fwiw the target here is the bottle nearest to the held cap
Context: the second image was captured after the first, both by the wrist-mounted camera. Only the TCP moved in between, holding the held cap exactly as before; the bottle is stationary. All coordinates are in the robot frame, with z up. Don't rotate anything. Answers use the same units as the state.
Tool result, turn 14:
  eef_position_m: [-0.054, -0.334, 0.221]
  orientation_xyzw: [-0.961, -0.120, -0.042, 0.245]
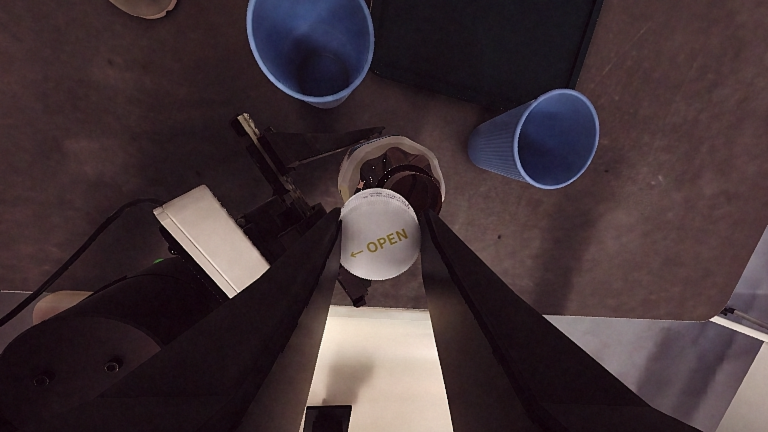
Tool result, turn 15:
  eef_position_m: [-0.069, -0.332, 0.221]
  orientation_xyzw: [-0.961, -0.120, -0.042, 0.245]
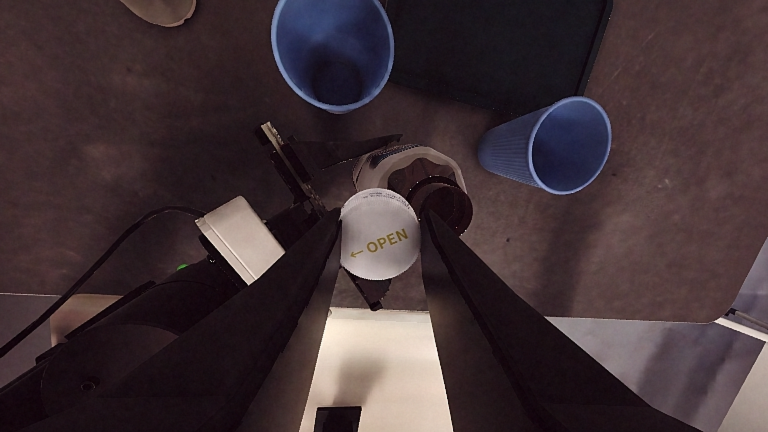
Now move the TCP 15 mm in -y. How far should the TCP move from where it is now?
[0.000, -0.015, 0.000]

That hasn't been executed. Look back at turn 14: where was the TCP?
[-0.054, -0.334, 0.221]
